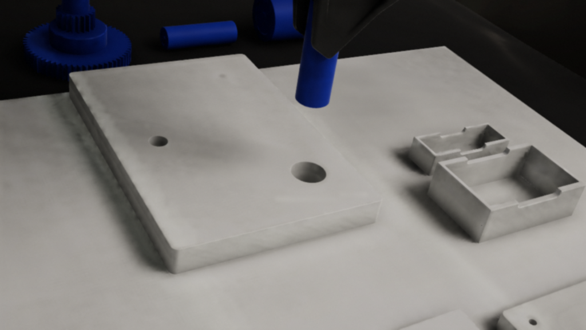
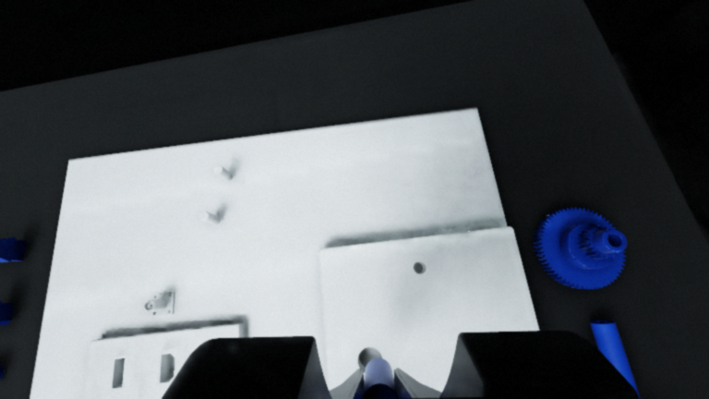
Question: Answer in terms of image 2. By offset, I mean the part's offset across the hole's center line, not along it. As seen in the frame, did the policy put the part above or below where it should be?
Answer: Above
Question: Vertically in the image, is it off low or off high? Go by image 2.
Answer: High
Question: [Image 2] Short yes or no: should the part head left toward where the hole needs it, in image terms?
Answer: Yes
